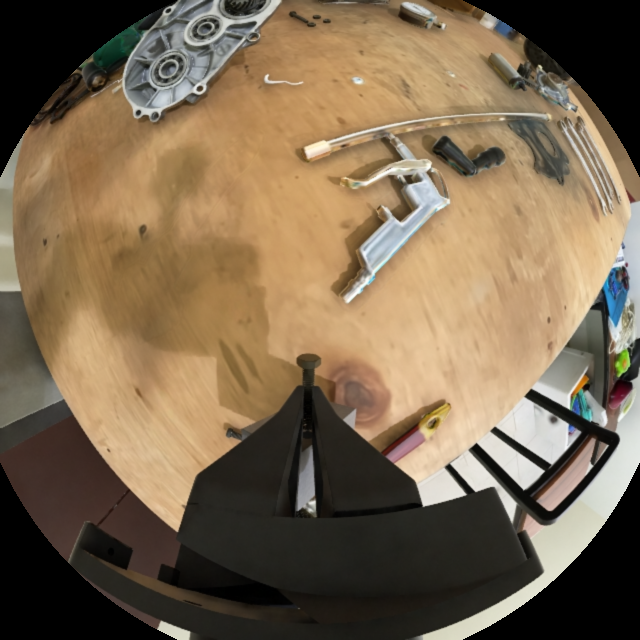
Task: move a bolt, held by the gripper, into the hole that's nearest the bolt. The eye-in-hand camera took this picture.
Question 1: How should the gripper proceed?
Tilt the bolt's rear end 9° to the far side, pivoting on its leading end. Move the bolt 1.6 mm to the near side. Then push it straight in.

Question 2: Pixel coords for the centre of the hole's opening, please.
x=307, y=434

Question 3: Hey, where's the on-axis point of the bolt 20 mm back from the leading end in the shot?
x=308, y=396

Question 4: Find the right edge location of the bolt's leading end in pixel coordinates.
x=313, y=428

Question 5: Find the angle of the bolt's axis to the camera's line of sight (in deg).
52

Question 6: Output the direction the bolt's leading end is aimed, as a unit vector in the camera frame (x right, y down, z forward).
[-0.04, 0.97, 0.22]

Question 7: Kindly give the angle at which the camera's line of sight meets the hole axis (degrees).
58

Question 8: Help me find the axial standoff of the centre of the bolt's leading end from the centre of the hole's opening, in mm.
3.5

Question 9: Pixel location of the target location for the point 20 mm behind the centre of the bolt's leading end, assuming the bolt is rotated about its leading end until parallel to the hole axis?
x=308, y=393

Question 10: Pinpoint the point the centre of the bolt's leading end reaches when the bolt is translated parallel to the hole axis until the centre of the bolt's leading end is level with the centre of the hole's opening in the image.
x=307, y=433
